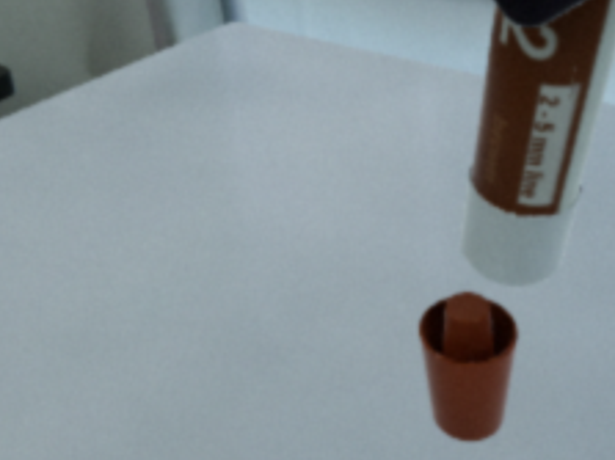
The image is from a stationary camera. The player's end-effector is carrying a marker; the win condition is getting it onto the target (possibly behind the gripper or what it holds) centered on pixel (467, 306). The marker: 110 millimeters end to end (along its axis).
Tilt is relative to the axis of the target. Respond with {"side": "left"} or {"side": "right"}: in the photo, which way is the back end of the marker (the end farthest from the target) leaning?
{"side": "right"}

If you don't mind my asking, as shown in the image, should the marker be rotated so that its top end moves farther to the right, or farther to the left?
Its top end should move 6° farther to the left.

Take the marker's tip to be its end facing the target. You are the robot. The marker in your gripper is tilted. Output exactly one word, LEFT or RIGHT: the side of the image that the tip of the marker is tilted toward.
LEFT

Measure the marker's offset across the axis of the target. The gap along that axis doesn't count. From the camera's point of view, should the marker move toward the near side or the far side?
Toward the far side.

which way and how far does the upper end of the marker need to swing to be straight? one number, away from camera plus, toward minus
+10°

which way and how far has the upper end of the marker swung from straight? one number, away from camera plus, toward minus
-10°

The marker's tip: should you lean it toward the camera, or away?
toward

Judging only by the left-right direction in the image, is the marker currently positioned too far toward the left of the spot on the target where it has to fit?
No

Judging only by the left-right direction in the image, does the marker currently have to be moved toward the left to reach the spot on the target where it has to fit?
Yes
